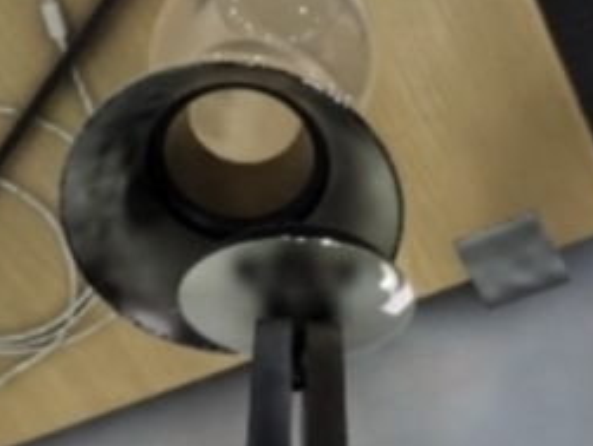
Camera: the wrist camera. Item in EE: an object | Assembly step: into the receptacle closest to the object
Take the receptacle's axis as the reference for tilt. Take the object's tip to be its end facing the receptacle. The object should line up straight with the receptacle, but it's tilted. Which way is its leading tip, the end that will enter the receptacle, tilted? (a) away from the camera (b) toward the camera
b
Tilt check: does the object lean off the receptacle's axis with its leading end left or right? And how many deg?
3° left
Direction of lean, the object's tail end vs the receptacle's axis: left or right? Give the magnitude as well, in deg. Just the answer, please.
3° right
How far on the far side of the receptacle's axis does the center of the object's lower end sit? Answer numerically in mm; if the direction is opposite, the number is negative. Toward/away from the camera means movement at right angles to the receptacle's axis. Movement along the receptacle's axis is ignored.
6.0
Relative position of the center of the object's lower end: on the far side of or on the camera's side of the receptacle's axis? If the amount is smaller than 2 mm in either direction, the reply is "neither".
far side
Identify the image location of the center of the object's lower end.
x=295, y=277
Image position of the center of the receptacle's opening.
x=230, y=222
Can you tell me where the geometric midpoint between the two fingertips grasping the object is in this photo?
x=296, y=345
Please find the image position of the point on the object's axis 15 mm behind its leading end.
x=295, y=341
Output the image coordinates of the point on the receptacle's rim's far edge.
x=222, y=347
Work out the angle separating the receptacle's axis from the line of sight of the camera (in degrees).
35
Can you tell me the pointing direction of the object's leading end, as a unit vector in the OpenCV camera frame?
[0.05, -0.67, 0.74]
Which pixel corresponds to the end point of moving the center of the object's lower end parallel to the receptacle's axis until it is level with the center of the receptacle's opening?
x=295, y=249
